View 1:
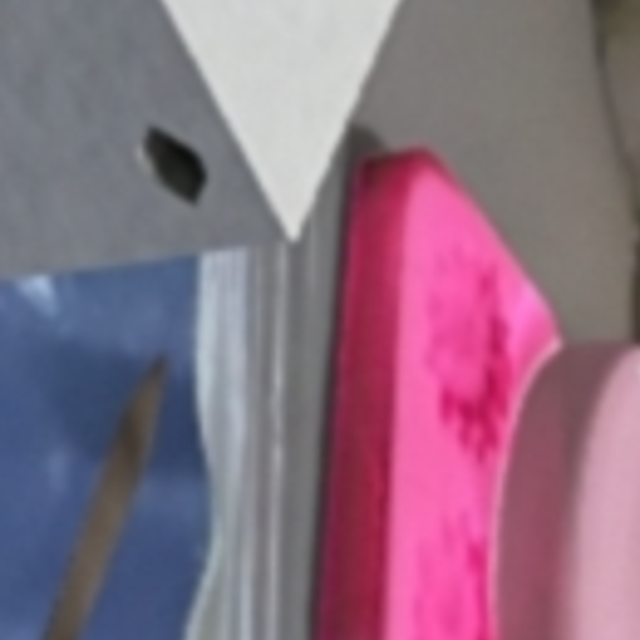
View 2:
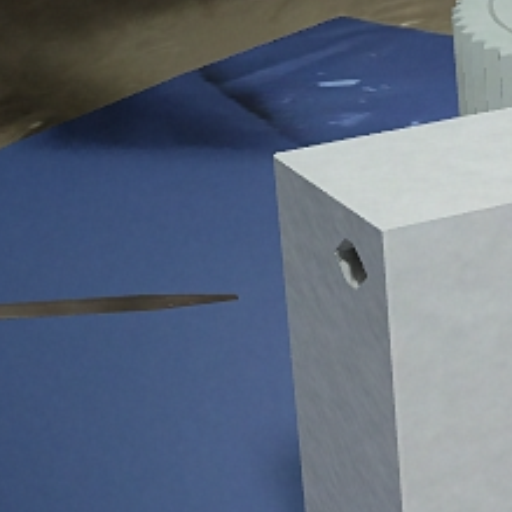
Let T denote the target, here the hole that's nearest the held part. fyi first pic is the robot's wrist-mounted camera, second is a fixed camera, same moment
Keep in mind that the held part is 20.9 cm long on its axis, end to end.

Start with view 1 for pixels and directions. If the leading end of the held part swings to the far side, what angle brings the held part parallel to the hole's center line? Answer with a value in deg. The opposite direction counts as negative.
-8

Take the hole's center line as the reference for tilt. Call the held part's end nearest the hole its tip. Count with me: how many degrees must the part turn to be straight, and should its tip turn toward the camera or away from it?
8 degrees, toward the camera.

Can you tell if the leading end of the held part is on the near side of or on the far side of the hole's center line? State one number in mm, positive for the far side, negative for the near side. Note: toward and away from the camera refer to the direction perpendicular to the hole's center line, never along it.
3.7

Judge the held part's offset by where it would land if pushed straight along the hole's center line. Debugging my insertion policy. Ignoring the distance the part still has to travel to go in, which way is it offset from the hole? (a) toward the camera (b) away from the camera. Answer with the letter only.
b

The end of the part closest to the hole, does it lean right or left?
It leans left.
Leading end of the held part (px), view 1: (164, 357)
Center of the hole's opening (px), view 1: (173, 166)
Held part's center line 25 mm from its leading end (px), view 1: (89, 563)
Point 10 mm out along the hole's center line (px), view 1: (135, 242)
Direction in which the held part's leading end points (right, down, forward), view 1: [0.27, -0.60, 0.76]
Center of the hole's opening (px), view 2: (351, 264)
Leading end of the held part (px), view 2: (237, 297)
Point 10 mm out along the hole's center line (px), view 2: (272, 281)
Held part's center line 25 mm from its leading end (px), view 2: (14, 311)
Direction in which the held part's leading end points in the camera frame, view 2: [0.89, -0.08, 0.45]
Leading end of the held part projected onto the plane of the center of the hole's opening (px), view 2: (374, 266)
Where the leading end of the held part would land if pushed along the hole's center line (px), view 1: (226, 223)

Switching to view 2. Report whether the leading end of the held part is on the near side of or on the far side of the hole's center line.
Near side
